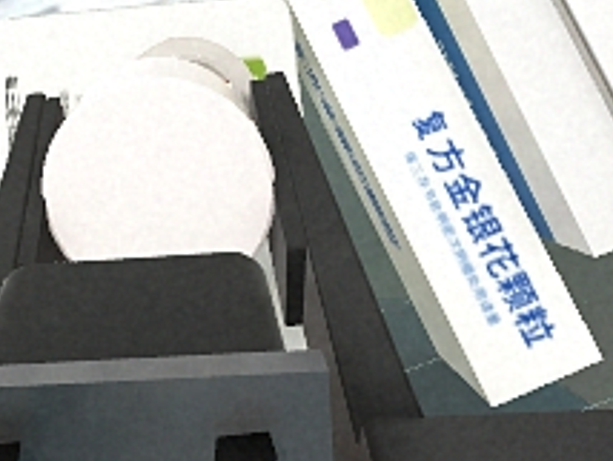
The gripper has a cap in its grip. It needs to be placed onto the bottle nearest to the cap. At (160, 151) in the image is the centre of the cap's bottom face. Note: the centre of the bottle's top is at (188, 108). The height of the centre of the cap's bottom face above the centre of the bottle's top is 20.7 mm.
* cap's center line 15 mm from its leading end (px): (158, 173)
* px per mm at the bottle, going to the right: 4.1
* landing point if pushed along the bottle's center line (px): (162, 145)

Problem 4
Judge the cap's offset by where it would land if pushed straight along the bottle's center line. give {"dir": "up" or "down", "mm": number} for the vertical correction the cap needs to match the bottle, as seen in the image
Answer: {"dir": "up", "mm": 8.9}

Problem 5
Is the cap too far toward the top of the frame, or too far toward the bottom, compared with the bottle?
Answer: Too far toward the bottom

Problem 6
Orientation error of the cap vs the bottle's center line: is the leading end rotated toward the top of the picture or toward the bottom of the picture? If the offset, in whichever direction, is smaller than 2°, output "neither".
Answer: up

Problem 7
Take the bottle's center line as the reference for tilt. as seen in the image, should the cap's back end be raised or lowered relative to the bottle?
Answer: it should be raised.
